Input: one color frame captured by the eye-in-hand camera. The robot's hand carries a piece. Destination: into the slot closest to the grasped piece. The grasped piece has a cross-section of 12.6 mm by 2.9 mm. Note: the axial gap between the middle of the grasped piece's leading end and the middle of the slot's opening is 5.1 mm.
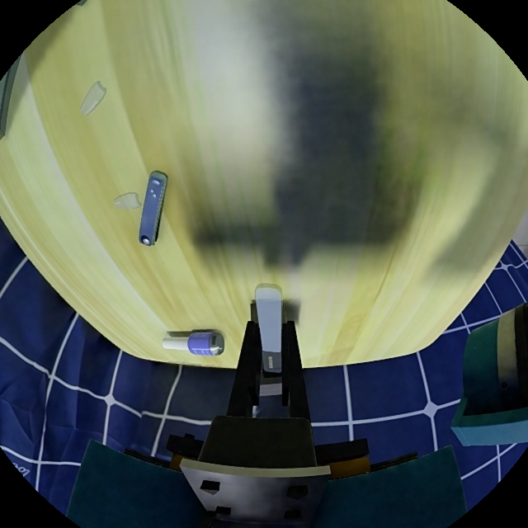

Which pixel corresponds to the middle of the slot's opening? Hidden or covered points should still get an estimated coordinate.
(273, 372)
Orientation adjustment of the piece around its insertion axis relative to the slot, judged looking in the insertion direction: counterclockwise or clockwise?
counterclockwise
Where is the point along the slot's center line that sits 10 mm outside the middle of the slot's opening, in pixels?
(273, 368)
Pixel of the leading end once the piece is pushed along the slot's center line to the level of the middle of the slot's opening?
(273, 372)
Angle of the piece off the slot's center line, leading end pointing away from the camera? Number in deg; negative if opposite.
-7
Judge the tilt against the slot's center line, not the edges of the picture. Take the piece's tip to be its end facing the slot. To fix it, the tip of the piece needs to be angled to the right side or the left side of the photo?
It needs to be angled to the right side.
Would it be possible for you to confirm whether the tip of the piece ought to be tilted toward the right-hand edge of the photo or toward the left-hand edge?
It ought to be tilted toward the right-hand edge.
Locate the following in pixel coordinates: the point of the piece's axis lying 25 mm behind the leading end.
(272, 355)
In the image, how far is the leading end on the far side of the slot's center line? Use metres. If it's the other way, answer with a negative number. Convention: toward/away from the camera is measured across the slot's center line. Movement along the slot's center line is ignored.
0.0002
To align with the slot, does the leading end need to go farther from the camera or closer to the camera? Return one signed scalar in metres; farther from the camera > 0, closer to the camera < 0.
-0.0002
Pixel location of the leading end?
(273, 370)
